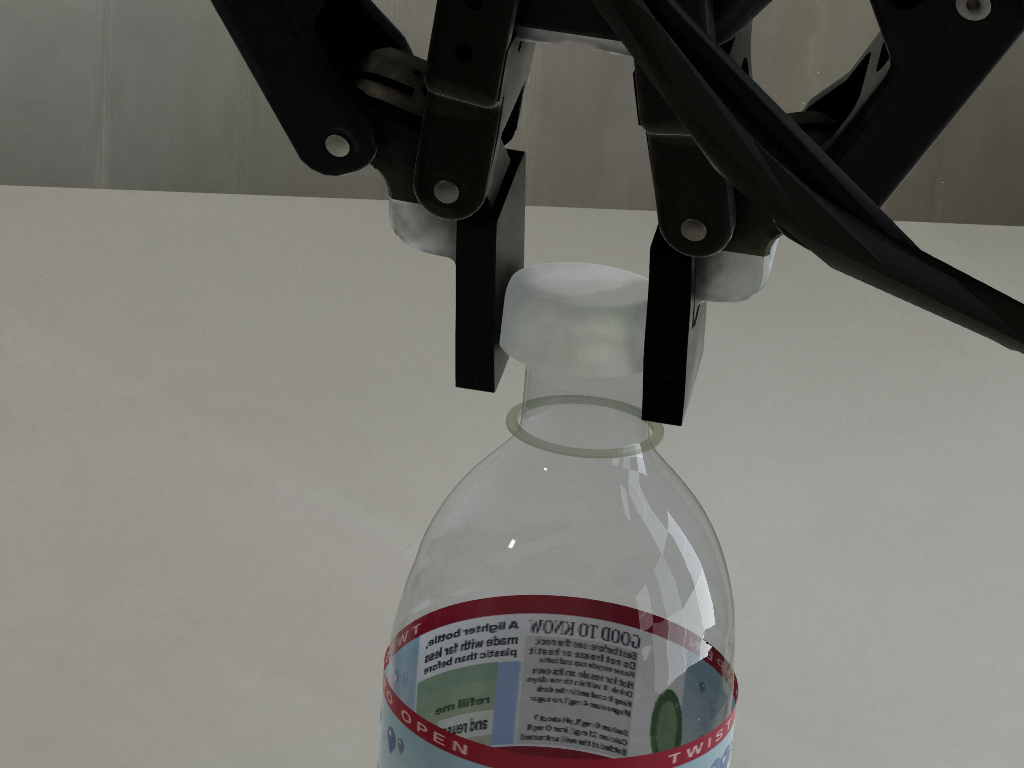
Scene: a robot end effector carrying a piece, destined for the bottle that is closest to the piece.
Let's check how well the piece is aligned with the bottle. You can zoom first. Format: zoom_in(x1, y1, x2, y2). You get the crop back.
zoom_in(440, 220, 700, 480)
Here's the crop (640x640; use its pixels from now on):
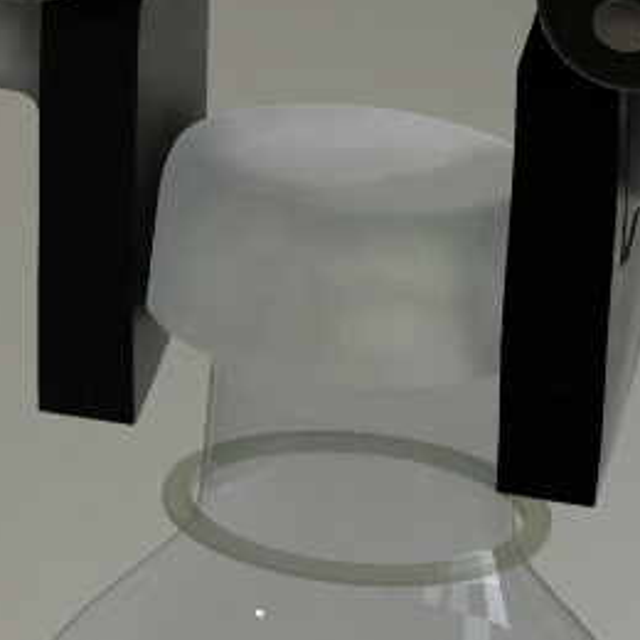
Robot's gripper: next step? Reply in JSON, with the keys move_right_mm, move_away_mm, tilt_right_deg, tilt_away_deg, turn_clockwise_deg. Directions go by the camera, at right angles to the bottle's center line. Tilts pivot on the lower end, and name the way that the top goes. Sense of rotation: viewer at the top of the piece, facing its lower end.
{"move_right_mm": 2.1, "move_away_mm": 2.4, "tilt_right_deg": -1, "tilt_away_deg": -1, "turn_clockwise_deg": 0}
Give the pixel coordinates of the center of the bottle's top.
(368, 369)
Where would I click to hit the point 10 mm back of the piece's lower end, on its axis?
(357, 182)
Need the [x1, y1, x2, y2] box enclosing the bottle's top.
[212, 312, 525, 428]
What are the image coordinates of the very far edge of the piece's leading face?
(350, 251)
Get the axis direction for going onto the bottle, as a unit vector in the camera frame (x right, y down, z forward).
[-0.07, 0.93, 0.36]
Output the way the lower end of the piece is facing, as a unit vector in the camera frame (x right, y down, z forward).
[-0.09, 0.93, 0.35]
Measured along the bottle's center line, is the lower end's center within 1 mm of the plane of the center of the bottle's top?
No
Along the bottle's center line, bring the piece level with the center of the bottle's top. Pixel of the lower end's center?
(338, 378)
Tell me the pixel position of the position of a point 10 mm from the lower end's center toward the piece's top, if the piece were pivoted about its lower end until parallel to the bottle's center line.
(355, 182)
